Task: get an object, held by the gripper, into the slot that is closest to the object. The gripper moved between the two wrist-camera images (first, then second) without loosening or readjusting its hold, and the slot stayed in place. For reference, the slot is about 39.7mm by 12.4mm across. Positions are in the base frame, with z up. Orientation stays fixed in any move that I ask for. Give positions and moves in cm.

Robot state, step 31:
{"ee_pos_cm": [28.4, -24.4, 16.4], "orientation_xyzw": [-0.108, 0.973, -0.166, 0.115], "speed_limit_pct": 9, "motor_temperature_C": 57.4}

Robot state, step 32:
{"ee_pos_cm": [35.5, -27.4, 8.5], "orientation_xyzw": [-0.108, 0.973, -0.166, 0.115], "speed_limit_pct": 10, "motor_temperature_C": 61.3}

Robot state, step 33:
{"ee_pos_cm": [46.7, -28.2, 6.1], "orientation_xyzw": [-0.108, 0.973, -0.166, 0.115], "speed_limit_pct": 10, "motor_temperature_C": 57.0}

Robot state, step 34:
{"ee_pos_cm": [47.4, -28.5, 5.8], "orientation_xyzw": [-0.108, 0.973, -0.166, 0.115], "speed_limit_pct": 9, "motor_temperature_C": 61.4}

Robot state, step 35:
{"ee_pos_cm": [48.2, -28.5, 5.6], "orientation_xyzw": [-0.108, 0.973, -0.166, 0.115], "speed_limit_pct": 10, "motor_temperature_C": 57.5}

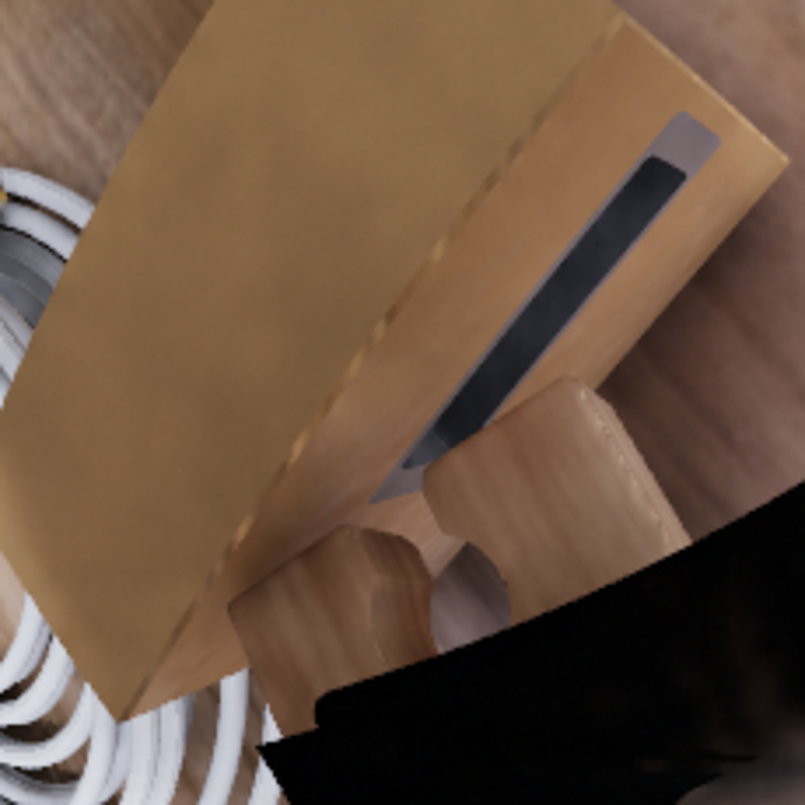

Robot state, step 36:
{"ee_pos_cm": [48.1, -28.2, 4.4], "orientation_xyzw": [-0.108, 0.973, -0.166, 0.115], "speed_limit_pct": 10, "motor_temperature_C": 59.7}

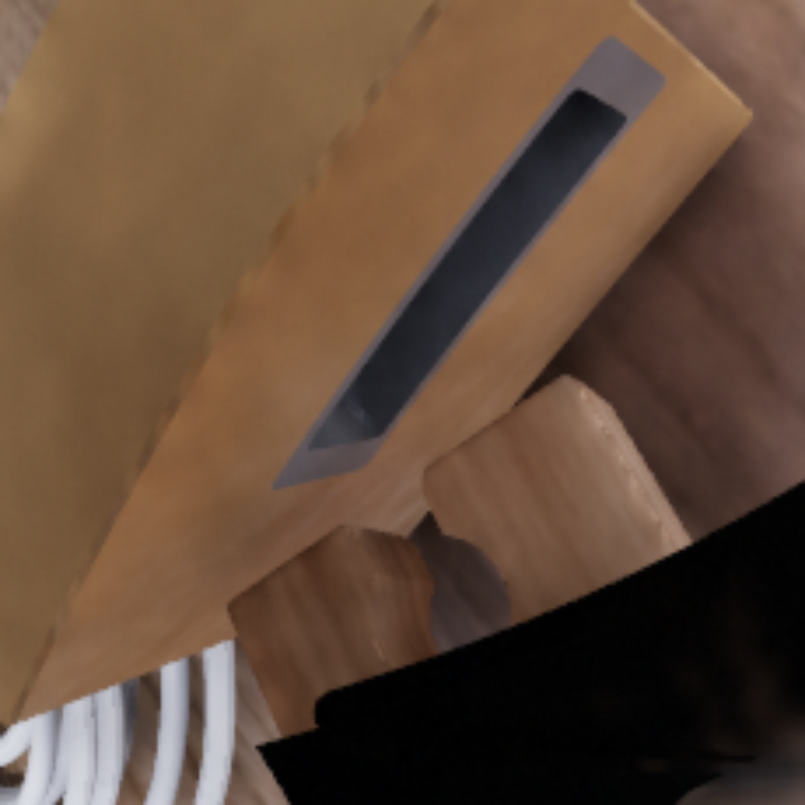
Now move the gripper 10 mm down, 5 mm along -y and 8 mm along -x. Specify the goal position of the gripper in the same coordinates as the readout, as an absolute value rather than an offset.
[47.3, -28.7, 3.4]
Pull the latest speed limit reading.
10%
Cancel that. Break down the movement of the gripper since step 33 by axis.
[1.4, 0.0, -1.7]
